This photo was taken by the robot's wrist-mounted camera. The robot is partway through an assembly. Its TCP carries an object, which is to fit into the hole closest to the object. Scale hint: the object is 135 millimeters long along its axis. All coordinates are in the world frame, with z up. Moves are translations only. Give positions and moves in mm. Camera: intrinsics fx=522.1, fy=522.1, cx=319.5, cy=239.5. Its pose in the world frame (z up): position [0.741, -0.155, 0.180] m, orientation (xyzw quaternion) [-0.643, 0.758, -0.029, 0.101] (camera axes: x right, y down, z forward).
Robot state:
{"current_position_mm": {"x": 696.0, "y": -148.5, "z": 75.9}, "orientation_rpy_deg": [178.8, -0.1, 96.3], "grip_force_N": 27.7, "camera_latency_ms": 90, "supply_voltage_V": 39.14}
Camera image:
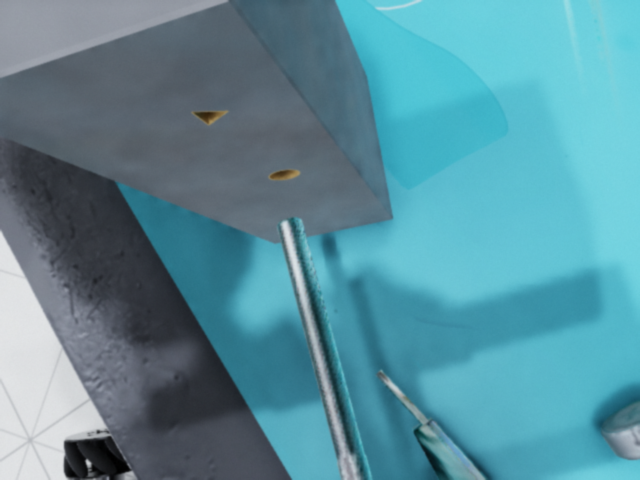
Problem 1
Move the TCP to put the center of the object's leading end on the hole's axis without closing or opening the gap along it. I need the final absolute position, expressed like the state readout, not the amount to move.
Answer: {"x": 696.0, "y": -148.5, "z": 72.5}
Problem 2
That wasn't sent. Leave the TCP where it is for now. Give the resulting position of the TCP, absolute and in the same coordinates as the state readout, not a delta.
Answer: {"x": 696.0, "y": -148.5, "z": 75.9}
